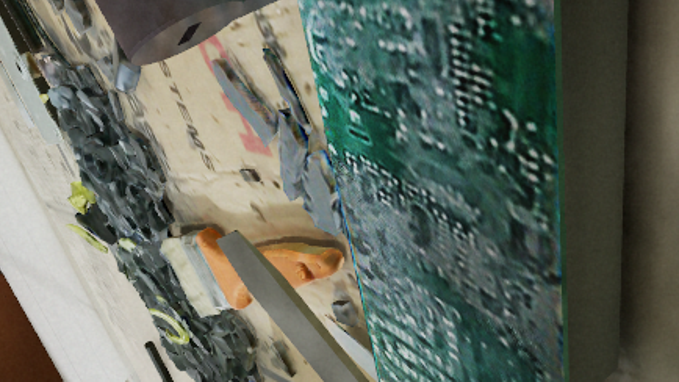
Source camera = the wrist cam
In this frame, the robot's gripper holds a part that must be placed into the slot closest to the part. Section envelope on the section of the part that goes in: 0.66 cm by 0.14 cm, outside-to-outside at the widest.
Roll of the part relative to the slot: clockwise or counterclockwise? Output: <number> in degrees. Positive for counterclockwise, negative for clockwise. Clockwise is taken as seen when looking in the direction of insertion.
-16.0
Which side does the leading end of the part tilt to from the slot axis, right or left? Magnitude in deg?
left, 9.0°
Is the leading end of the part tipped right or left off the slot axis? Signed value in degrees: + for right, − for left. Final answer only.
-9.0
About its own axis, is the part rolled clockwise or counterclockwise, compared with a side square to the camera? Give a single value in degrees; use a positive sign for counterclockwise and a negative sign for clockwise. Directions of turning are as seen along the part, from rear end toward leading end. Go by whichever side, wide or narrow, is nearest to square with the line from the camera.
-32.4
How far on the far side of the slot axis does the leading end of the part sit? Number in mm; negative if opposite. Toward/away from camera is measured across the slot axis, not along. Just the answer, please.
-5.9
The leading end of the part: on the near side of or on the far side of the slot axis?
near side
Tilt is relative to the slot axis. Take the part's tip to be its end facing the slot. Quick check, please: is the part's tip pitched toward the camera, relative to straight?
Yes
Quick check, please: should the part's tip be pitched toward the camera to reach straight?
No
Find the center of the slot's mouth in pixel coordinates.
(188, 34)
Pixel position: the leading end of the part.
(226, 235)
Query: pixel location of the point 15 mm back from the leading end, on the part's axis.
(296, 321)
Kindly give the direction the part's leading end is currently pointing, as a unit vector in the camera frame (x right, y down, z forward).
[-0.60, -0.78, -0.17]
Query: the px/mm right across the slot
7.3
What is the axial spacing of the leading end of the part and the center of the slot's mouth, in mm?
26.6 mm
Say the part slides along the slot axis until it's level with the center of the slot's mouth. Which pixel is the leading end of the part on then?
(123, 56)
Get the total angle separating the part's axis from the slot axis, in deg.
11.9°
